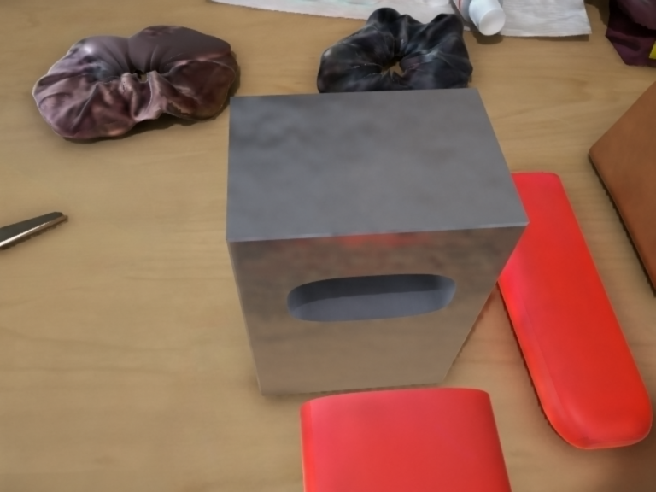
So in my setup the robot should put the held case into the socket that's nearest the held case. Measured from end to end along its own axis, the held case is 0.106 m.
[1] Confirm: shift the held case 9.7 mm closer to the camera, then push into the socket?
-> No. That move goes the wrong way. Swing the held case's rear end 2.2° farther from the camera, pivoting on its leading end. Move the held case 9.7 mm farther from the camera. Then guide it straight in.
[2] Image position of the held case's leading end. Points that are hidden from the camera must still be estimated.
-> [394, 406]
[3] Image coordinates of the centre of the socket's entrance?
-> [371, 299]
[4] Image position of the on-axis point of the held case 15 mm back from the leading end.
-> [405, 477]
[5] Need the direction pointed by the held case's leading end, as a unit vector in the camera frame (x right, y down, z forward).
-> [-0.08, -0.79, 0.61]
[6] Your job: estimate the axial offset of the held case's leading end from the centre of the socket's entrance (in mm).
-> 33.4 mm
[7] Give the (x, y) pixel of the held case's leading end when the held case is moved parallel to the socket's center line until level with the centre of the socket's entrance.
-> [373, 280]
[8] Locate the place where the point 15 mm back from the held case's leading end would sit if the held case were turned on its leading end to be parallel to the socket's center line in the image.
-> [405, 477]
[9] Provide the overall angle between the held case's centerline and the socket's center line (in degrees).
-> 2.2°
